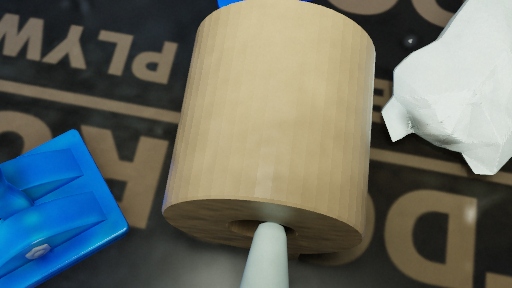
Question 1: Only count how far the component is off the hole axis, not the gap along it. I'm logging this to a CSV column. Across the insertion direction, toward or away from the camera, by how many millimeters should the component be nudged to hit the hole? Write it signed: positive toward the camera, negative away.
-7.8
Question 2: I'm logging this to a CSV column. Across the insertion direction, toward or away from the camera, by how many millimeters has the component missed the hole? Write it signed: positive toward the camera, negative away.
7.8
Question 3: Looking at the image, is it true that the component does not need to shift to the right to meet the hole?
Yes
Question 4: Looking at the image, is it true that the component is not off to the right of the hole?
No
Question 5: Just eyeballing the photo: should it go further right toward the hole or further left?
It should go further left.
